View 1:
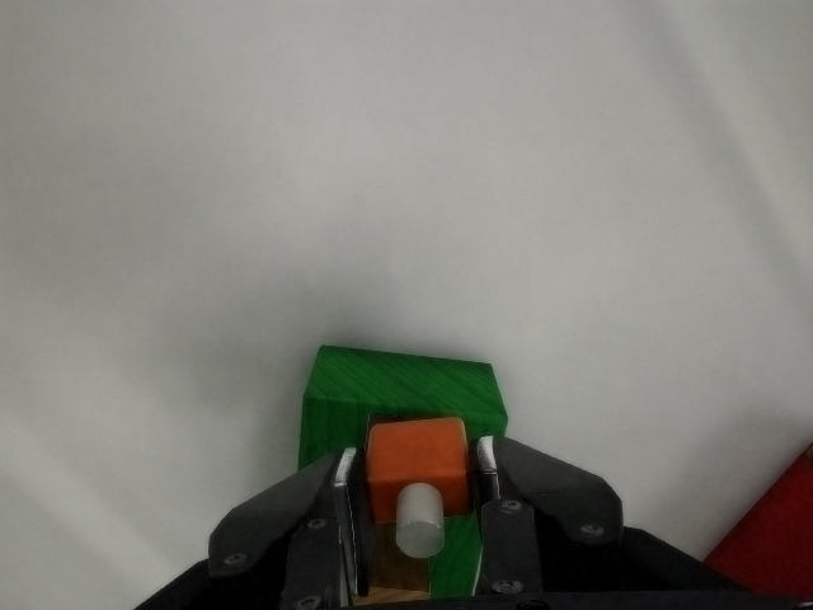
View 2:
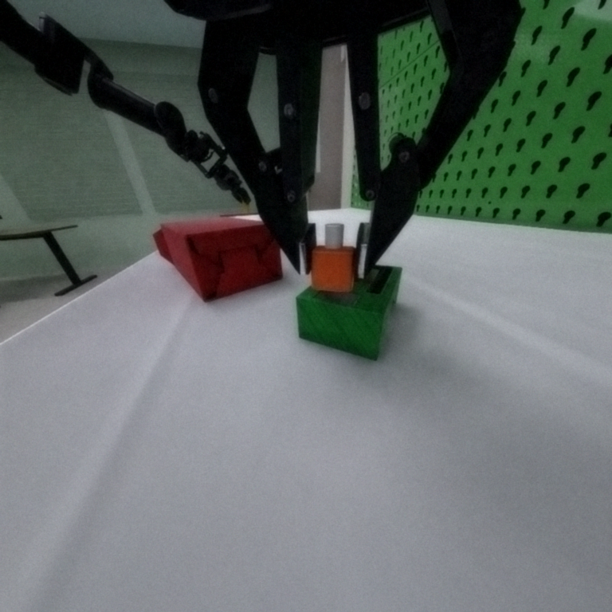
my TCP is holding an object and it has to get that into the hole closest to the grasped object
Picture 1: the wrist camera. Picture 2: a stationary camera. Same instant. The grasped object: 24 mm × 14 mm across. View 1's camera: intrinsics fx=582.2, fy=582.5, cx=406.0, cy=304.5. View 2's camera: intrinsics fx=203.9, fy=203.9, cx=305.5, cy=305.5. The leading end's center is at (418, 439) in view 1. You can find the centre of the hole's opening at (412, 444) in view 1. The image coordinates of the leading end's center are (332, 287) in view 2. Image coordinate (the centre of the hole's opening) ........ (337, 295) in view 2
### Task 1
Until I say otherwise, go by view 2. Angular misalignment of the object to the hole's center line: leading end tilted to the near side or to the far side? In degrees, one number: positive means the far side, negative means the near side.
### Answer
-1

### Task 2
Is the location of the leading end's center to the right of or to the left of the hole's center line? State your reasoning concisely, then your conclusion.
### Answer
Leading end at (332, 287), hole at (337, 295)
Gap along the axis ≈ 8.8 mm
Pushed straight in, it lands at (332, 300)
Its miss has a component of 5.1 px left
Scale that way ≈ 1.57 px/mm
Offset = 5.1 / 1.57 = 3.2 mm
Answer: Left

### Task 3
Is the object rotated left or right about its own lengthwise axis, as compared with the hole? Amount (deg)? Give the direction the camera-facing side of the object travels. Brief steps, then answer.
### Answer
Across its leading end, its midline runs from (314, 286) to (351, 289)
Matched to the hole, that would run from (315, 284) to (350, 290)
So it's rolled about 14° right
Answer: 14 degrees right

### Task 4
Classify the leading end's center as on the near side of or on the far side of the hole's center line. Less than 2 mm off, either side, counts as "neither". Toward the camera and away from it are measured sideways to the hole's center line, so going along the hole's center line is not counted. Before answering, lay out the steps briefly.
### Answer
View 2: leading end at (332, 287), hole at (337, 295)
View 1: leading end at (418, 439), hole at (412, 444)
Let g be the gap along the axis, d the offset away from view 2's camera, and s the offset to the right in view 2
s ≈ -3.2 mm
In view 2 it looks 5.0 mm out along the axis: 0.9 g + 0.44 d + 0.01 s = 5.0
In view 1 it looks -1.3 mm out along the axis: 0.54 g + 0.82 d + 0.18 s = -1.3
Solving: g = 8.9 mm, d = -6.7 mm
Answer: Near side

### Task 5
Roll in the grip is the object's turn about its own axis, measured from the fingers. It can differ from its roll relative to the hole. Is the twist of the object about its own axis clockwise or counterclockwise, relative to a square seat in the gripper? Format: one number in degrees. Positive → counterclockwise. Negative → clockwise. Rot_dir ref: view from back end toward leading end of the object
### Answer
0
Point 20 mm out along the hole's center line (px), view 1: (413, 490)
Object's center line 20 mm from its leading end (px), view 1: (419, 489)
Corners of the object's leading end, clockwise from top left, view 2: (316, 282), (352, 284), (350, 293), (311, 290)
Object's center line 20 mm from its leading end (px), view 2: (333, 254)
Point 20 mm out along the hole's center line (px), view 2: (338, 266)
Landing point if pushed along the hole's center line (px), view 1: (418, 421)
